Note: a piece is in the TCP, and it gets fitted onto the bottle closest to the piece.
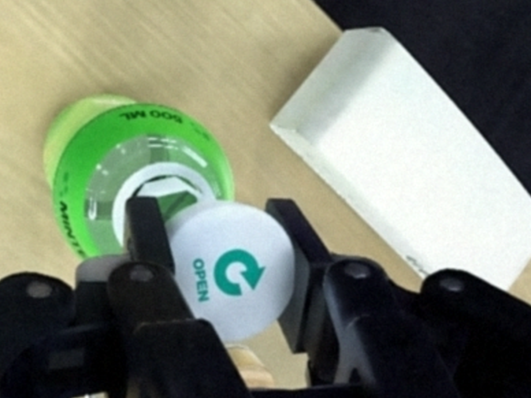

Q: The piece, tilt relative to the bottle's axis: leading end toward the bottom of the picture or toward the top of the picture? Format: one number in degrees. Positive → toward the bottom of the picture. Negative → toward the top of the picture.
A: +9
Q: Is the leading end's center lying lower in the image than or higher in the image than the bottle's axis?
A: lower
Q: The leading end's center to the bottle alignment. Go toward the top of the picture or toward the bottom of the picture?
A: up
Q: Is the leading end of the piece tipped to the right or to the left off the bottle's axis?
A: right
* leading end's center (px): [212, 262]
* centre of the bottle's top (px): [178, 228]
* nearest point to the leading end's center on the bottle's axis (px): [206, 255]
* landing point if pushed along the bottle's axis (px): [184, 234]
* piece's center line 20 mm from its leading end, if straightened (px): [236, 286]
